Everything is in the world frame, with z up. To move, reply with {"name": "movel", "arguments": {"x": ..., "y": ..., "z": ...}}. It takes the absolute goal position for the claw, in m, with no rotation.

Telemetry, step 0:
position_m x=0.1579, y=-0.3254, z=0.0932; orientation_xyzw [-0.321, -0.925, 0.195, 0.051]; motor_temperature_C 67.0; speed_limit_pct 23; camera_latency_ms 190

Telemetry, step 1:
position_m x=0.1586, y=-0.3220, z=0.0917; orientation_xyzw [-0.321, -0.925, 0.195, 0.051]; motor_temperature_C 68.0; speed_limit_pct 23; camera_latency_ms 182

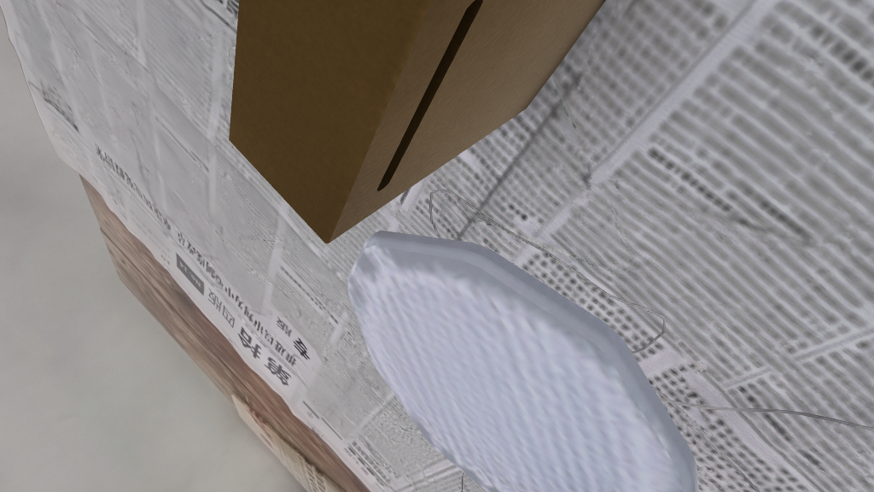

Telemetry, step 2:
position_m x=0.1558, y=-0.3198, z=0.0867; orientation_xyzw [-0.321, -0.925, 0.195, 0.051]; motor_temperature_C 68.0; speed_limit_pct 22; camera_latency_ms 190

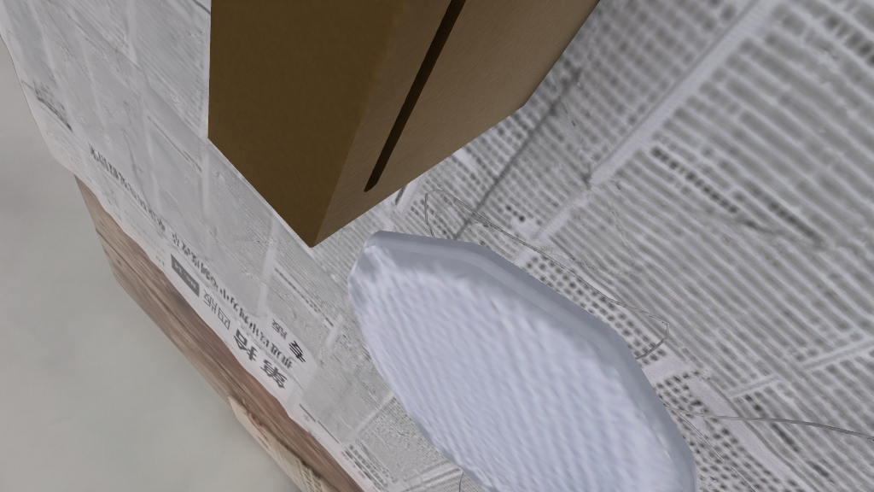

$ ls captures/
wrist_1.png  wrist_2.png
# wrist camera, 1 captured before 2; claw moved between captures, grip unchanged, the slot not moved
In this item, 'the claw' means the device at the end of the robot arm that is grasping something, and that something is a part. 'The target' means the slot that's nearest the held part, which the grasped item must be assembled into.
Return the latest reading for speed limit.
22%
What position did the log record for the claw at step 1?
x=0.1586, y=-0.3220, z=0.0917
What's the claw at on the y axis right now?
-0.3198
